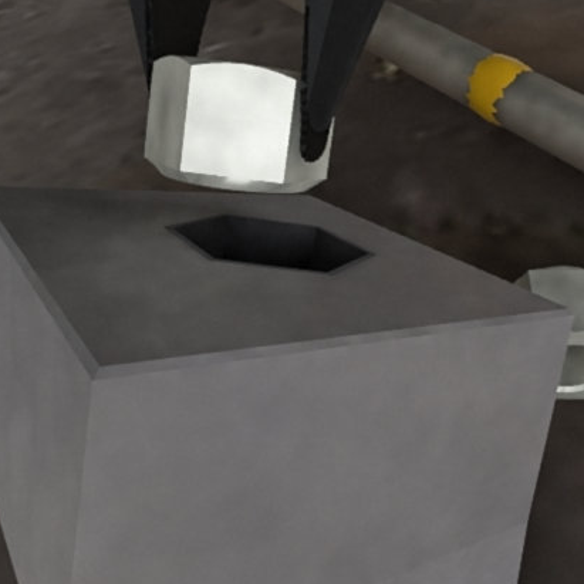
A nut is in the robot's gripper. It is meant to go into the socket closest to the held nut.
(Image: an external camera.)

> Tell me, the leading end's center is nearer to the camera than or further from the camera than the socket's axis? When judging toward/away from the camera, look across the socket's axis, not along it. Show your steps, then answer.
Leading end at (235, 179), socket at (272, 240)
Gap along the axis ≈ 5.5 mm
Pushed straight in, it lands at (229, 222)
Its miss has a component of 12.7 px further from the camera
Scale that way ≈ 2.0 px/mm
Offset = 12.7 / 2.0 = 6.4 mm
So: further
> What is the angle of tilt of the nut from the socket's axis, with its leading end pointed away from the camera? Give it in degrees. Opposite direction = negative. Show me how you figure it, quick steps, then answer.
If it were straight, the nut would be seen about 80° from end-on
It's seen about 83° from end-on
Its back end leans 83 - 80 = 3° further from the camera, so its leading end points nearer to the camera
So: -3
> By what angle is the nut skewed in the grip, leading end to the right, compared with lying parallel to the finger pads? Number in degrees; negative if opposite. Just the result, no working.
0
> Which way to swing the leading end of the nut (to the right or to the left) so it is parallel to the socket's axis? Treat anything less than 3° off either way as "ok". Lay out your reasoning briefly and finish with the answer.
Leading end at (235, 179)
10 mm back along its center line: (244, 99)
If it were straight, that would be at (246, 100)
The difference has a component of 1.7 px to the left
At about 8.24 px/mm, that's 1.7 / 8.24 = 0.2 mm
Its back end leans asin(0.2 / 10) = 1° that way, so its leading end points to the right
So: ok
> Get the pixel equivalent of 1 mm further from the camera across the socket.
2.2
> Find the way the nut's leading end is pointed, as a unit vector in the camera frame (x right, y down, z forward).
[-0.13, 0.98, 0.12]
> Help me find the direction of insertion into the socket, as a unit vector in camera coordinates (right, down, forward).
[-0.16, 0.97, 0.17]
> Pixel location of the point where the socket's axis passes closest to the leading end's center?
(279, 195)
